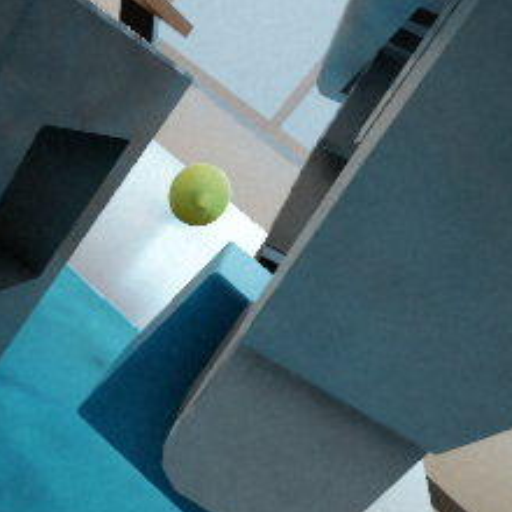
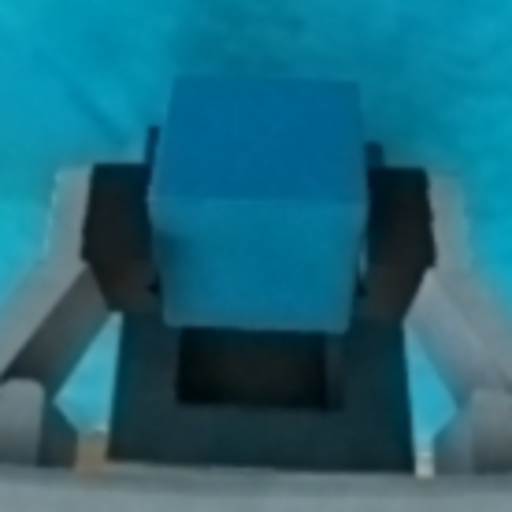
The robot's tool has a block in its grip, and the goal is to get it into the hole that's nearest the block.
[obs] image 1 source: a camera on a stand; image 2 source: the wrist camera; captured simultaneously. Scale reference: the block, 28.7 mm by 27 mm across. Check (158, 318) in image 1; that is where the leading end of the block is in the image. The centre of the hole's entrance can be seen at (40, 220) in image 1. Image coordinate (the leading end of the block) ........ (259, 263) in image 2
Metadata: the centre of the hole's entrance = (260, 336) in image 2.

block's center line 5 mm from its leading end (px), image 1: (183, 341)
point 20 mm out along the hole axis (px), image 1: (138, 306)
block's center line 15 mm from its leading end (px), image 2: (260, 201)
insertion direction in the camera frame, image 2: [-0.07, 0.58, 0.81]
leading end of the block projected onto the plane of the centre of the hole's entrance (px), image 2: (247, 334)
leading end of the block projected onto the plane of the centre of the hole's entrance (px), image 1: (46, 221)
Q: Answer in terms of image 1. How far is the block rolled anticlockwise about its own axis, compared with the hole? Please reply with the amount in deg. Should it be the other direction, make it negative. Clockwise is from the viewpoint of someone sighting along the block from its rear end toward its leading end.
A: -2
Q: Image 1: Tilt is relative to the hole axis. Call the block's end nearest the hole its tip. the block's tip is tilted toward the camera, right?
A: yes
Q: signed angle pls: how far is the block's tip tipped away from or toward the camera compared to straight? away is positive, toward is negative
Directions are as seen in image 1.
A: -6°
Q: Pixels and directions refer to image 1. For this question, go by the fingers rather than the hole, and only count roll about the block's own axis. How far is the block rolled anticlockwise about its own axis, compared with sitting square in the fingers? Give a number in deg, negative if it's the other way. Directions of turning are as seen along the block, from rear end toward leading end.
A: -2
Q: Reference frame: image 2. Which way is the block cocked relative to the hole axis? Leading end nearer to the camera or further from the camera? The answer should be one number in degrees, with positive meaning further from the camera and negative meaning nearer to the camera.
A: -2
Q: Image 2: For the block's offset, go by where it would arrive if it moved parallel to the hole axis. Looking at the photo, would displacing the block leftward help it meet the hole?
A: No
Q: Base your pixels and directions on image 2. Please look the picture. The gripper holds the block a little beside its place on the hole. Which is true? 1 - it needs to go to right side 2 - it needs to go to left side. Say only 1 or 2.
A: 1
